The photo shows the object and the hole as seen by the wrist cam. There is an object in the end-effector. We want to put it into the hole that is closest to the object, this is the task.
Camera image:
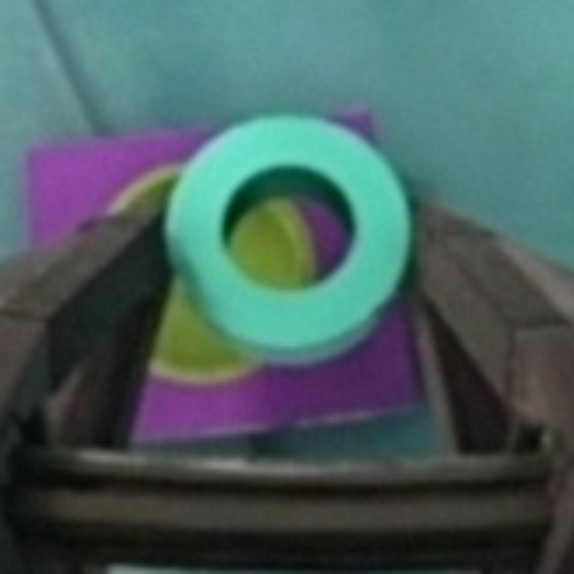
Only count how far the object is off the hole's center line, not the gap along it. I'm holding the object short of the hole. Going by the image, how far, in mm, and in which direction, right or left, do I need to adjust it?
20 mm, left
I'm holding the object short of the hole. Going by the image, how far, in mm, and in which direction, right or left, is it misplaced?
20 mm, right
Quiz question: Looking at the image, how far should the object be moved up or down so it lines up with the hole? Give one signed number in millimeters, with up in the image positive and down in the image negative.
+1 mm
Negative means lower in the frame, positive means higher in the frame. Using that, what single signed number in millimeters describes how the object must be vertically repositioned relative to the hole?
+1 mm
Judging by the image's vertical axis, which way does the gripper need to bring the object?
Up
